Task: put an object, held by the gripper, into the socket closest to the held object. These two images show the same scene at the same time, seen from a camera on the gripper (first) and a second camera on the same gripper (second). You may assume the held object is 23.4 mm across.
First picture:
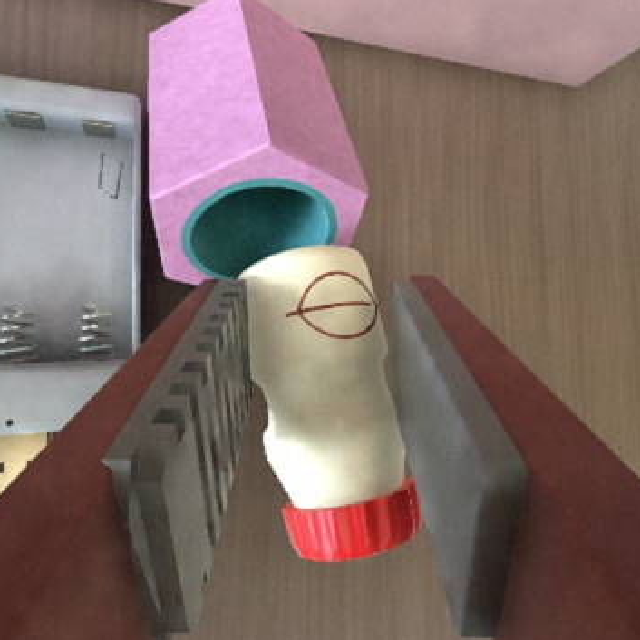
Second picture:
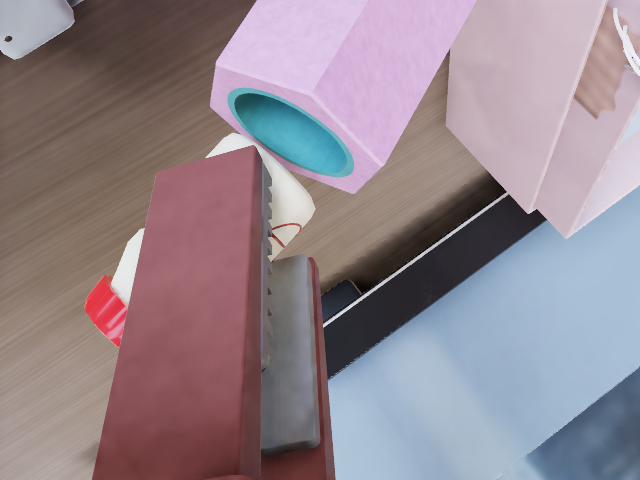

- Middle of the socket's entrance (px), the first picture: [261, 239]
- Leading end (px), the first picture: [298, 267]
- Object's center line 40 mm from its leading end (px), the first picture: [351, 507]
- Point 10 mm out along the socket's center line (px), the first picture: [269, 285]
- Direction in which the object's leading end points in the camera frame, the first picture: [-0.21, -0.95, 0.25]
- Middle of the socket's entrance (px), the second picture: [290, 135]
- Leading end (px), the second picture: [277, 168]
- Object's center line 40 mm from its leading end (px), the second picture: [137, 319]
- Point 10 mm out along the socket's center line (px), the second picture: [264, 177]
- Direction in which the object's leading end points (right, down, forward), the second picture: [0.67, -0.74, 0.07]
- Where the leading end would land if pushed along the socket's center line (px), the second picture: [289, 148]
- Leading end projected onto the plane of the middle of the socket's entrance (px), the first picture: [293, 245]
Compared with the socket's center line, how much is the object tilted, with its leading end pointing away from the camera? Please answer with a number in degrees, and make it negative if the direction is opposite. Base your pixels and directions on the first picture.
-16.5
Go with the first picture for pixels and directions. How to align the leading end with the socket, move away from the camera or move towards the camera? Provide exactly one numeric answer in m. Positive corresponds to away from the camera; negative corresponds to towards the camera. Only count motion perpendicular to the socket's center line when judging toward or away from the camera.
-0.004
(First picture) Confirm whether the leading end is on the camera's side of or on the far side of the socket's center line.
Far side
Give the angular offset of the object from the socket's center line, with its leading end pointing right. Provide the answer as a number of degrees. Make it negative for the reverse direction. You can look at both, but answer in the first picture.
-0.9
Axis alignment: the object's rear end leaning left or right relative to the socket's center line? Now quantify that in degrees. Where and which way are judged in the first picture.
Right, 0.9 degrees
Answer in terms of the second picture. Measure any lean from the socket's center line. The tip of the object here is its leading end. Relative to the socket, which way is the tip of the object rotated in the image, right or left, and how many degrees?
Right, 11.2 degrees
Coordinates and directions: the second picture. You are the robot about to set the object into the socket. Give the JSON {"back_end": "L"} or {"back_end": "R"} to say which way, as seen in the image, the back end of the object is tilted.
{"back_end": "L"}
